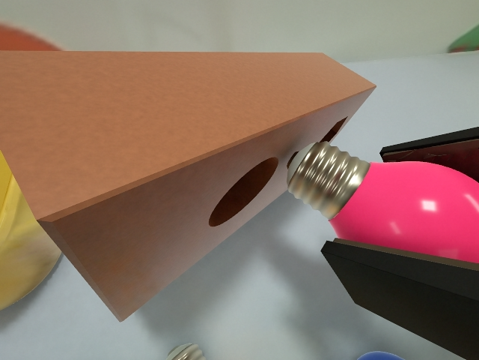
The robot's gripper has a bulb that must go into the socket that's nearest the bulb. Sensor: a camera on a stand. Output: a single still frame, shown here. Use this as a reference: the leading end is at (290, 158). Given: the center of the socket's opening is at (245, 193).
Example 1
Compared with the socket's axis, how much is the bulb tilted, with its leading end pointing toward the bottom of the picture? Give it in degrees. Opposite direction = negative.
10.1
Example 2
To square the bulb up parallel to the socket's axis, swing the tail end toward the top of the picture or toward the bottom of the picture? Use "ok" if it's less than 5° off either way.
down
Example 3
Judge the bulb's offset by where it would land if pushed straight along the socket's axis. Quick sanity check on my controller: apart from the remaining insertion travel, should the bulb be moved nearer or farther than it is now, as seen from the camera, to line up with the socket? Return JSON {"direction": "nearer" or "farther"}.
{"direction": "nearer"}
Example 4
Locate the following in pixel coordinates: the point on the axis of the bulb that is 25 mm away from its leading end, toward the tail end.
(348, 192)
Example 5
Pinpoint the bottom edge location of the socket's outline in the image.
(214, 226)
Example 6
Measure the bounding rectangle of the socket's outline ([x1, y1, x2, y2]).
[208, 157, 278, 226]
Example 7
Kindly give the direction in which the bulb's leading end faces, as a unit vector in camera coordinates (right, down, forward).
[-0.78, -0.53, 0.32]
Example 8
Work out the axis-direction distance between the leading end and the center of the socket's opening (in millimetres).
2.0
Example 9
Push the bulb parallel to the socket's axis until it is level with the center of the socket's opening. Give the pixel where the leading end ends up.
(286, 155)
